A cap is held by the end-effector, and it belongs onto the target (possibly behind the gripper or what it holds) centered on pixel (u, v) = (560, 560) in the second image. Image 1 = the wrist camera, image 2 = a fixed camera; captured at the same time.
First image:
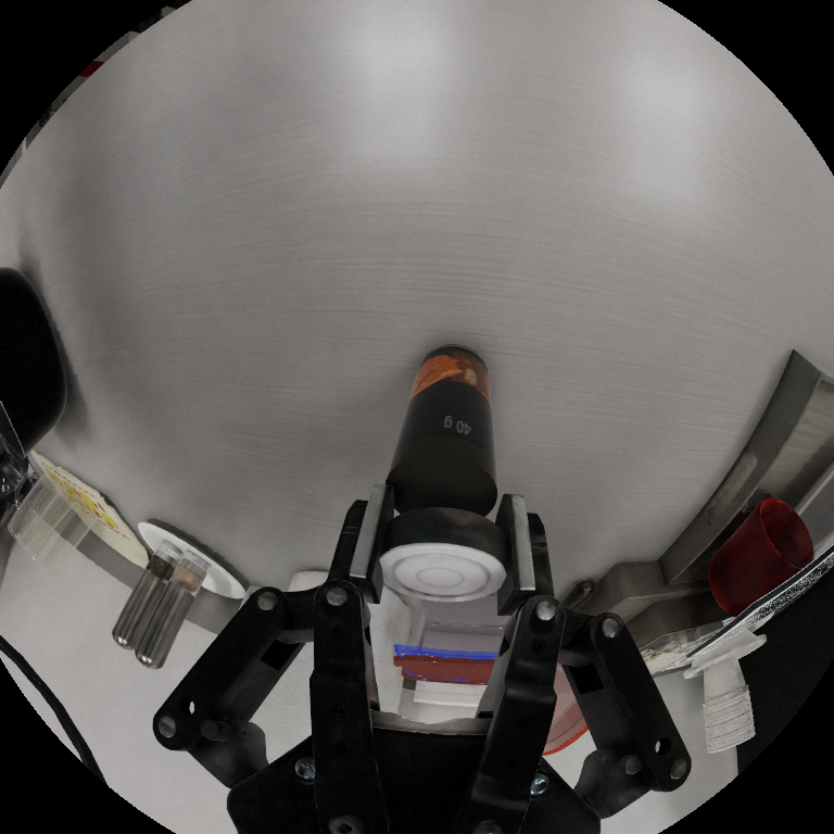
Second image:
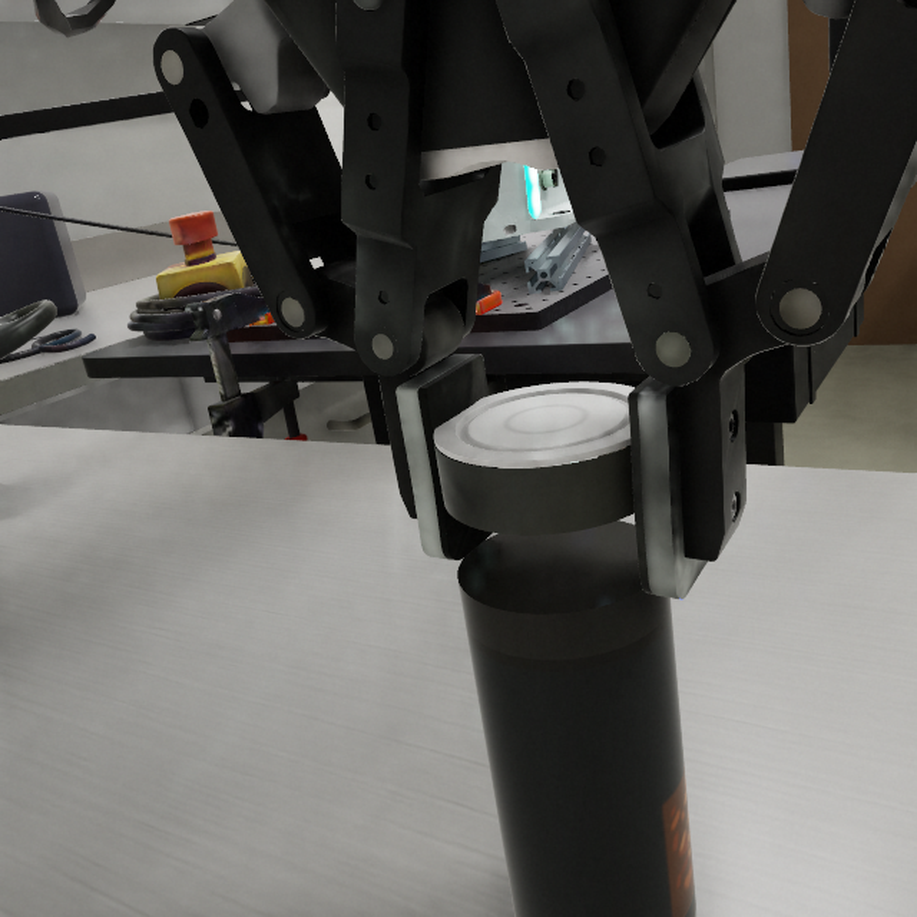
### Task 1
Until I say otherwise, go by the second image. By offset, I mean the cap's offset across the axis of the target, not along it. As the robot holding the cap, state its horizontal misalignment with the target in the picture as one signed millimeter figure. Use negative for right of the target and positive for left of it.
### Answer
-0.7 mm
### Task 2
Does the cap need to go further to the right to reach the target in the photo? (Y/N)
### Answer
N
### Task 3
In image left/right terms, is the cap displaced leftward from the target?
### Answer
No
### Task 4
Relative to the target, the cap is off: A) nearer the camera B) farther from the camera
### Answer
A
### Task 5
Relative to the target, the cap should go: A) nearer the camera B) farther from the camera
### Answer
B
